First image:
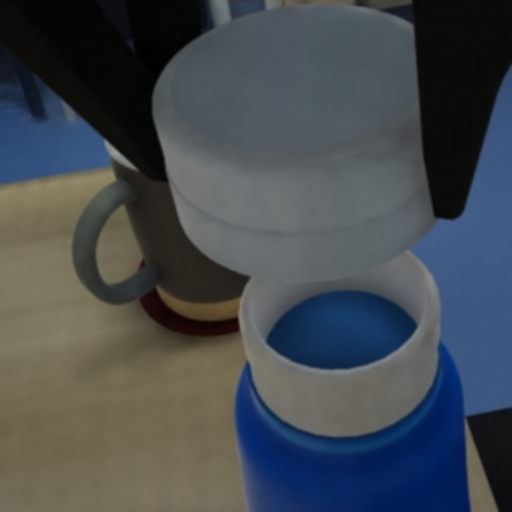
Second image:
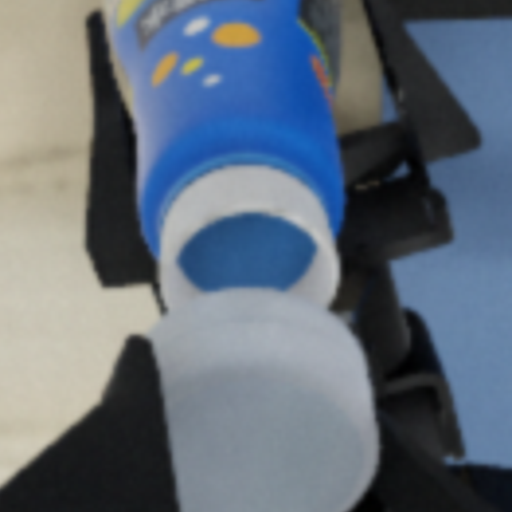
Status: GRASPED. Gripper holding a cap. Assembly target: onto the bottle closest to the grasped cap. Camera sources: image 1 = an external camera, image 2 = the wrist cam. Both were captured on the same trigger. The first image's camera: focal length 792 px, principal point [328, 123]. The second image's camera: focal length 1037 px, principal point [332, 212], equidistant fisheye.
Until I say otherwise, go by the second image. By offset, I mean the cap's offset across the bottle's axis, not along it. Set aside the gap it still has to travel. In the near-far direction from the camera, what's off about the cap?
It's too far from the camera.

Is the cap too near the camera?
No

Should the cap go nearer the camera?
Yes

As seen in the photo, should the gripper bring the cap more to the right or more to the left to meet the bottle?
It should bring it more to the right.
